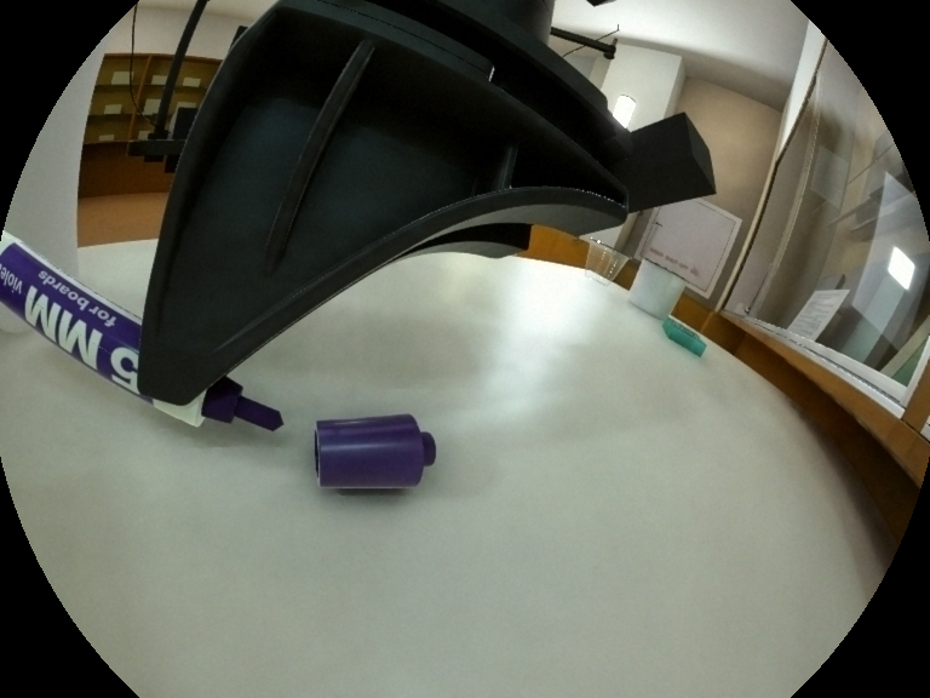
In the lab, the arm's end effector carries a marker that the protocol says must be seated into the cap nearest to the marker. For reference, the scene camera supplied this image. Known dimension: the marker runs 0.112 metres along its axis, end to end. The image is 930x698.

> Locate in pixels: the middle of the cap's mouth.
(316, 453)
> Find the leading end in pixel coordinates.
(284, 424)
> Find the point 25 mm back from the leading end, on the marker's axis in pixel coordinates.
(187, 382)
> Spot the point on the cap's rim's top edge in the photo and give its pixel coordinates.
(315, 429)
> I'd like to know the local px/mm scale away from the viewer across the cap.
0.4
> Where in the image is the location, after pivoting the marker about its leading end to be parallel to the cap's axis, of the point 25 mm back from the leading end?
(183, 419)
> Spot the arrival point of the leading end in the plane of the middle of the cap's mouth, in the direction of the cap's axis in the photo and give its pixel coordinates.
(314, 424)
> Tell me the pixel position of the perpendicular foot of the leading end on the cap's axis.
(284, 453)
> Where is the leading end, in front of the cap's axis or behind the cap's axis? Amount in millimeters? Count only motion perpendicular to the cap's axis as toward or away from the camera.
Hard to tell from this view: probably between 6.0 mm in front and 8.0 mm behind. I'd look again from closer, or from another side.
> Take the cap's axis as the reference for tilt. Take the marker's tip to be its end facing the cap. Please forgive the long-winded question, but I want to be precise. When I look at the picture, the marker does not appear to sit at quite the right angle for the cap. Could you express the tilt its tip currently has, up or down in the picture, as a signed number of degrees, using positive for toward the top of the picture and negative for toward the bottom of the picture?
-18°
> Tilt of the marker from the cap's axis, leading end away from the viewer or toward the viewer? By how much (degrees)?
Away, 7 deg
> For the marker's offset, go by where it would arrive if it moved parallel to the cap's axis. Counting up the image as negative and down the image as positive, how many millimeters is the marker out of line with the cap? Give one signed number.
-6.7 mm
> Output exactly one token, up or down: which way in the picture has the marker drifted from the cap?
up
